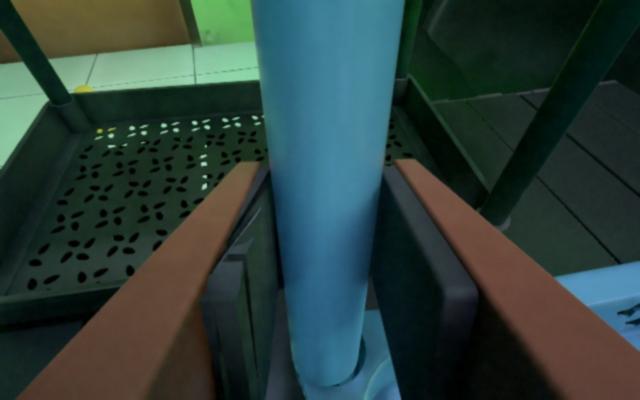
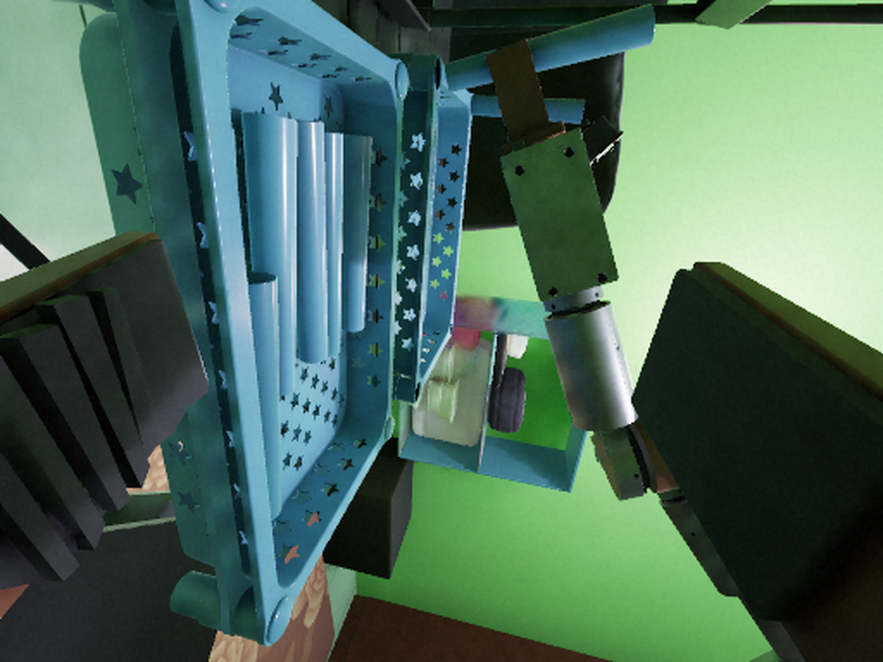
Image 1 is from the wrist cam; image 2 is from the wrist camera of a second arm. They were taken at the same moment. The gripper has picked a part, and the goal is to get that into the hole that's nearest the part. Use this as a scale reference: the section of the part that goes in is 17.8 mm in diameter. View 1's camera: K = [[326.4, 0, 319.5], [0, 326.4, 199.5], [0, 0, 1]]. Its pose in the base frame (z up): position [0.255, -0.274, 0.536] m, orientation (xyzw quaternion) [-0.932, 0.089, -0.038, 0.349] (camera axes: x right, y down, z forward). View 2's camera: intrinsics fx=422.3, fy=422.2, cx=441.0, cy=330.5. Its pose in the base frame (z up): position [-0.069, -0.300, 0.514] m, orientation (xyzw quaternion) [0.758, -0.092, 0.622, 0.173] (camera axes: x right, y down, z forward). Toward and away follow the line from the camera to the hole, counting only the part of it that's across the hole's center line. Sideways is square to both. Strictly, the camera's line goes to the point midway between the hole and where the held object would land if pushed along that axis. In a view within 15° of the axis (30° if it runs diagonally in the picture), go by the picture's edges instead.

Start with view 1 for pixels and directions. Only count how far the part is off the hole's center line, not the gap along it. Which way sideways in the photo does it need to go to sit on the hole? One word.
right
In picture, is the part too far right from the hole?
No
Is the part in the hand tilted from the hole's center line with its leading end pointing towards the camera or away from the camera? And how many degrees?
Towards, 16 degrees
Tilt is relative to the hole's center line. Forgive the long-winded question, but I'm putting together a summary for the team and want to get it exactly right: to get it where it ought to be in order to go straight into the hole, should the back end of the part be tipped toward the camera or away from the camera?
Toward
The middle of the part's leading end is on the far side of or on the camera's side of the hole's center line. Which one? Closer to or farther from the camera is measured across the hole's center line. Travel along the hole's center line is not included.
Camera's side
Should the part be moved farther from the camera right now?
Yes
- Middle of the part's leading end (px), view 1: (325, 355)
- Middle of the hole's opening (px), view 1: (332, 348)
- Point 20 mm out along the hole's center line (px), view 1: (335, 322)
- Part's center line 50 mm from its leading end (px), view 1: (326, 199)
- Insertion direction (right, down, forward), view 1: [-0.01, 0.66, 0.75]
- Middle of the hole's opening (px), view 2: (438, 73)
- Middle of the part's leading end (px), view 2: (446, 78)
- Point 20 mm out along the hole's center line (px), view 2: (466, 74)
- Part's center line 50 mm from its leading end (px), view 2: (519, 59)
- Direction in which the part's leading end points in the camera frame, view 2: [-0.97, 0.12, 0.22]
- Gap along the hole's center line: 7.0 mm
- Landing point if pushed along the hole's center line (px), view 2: (436, 78)
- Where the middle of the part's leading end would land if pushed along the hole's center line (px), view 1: (324, 362)
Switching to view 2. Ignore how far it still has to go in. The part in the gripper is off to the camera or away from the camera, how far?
To the camera, 3.5 mm.
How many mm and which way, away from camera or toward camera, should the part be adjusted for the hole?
3.5 mm away from the camera.
